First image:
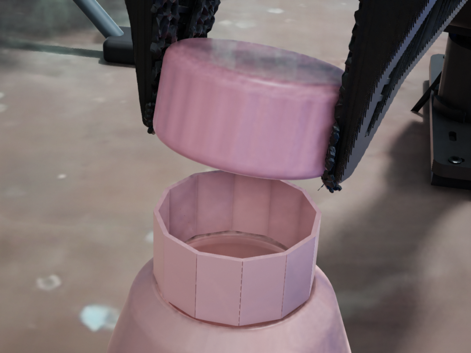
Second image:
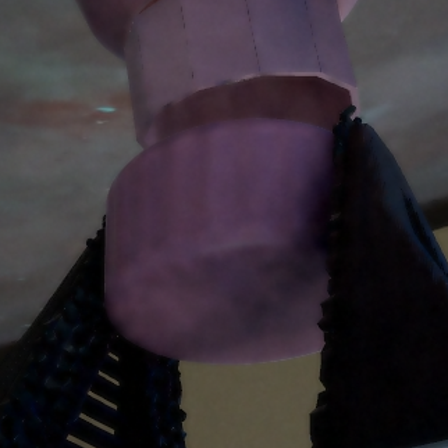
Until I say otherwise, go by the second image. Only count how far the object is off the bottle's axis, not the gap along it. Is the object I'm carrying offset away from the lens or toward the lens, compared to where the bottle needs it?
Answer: It's offset toward the lens.
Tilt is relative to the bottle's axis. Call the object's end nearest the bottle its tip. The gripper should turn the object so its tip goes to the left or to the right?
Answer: So the tip goes to the left.
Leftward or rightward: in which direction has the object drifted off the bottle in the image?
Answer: Leftward
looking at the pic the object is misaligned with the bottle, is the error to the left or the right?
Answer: to the left
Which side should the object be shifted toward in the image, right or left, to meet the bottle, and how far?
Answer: Right, 4.0 mm
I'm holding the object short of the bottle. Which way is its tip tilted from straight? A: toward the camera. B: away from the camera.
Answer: B
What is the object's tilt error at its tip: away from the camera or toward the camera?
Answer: The tip is off by 14.4° away from the camera.
